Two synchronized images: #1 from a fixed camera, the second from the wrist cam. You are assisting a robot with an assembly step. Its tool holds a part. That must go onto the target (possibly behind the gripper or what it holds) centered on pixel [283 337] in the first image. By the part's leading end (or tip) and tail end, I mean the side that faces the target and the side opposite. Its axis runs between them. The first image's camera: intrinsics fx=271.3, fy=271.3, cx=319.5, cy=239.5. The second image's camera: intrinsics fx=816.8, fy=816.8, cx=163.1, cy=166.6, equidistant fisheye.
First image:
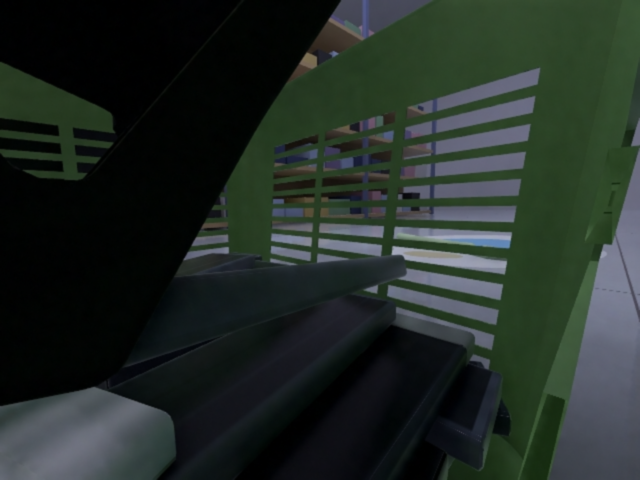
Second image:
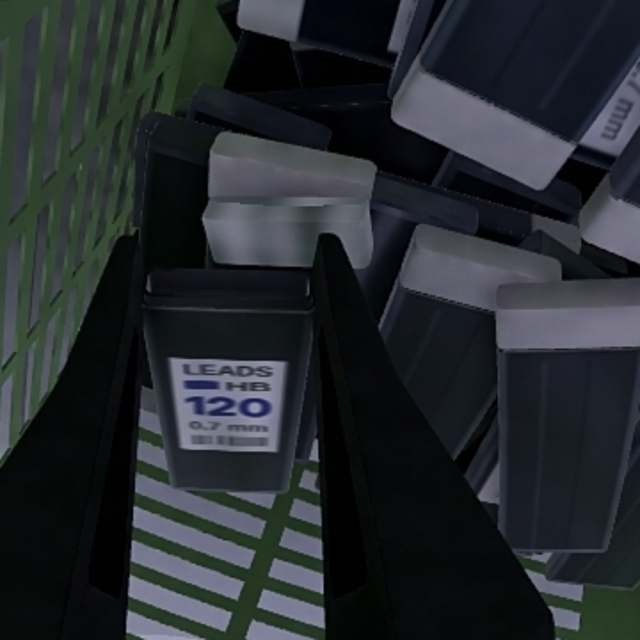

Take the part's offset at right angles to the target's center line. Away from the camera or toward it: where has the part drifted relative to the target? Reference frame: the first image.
Toward it
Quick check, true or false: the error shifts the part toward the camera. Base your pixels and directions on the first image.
True
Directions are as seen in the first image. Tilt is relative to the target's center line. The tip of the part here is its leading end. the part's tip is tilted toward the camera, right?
yes
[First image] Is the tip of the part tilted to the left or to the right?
The tip is tilted to the right.
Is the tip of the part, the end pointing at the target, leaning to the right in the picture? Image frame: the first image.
Yes
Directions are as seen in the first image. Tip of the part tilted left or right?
Right
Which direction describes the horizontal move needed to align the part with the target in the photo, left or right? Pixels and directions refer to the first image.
Left
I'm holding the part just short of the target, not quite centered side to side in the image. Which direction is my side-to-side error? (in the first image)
Rightward.
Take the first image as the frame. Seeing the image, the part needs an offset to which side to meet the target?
The left
